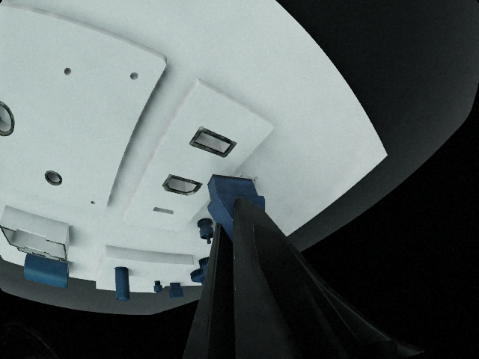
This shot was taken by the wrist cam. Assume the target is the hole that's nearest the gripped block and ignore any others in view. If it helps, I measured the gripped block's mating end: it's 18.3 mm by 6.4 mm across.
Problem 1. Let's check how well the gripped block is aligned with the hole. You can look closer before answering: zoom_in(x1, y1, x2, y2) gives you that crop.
zoom_in(160, 100, 270, 210)
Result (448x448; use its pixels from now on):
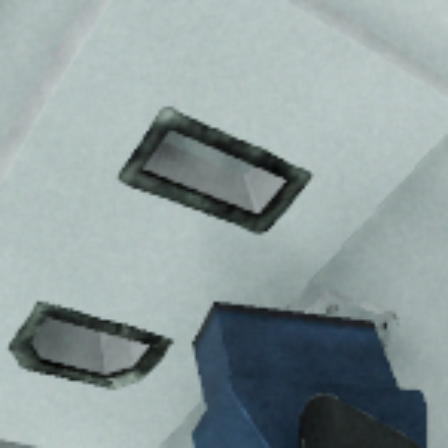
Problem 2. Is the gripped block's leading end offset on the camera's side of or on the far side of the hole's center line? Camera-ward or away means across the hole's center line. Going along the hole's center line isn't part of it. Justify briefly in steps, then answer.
Leading end at (285, 332), hole at (217, 177)
Gap along the axis ≈ 30.5 mm
Pushed straight in, it lands at (227, 152)
Its miss has a component of 20.3 px towards the camera
Scale that way ≈ 5.97 px/mm
Offset = 20.3 / 5.97 = 3.4 mm
Answer: Camera's side
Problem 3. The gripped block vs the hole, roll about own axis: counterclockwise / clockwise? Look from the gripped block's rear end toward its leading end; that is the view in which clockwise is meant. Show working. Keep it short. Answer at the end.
Across its leading end, its midline runs from (202, 322) to (359, 340)
Matched to the hole, that would run from (211, 310) to (349, 351)
So it's rolled about 12° counterclockwise
Answer: Counterclockwise
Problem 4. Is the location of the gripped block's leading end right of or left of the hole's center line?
Right
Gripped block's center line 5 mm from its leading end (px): (296, 370)
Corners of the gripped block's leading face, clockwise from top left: (214, 301), (373, 321), (345, 358), (191, 343)
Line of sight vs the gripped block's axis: 53 deg
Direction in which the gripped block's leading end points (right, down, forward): [-0.26, -0.76, 0.60]
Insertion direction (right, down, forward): [-0.27, -0.74, 0.62]
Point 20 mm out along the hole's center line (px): (249, 286)
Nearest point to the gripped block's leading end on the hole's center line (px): (271, 357)
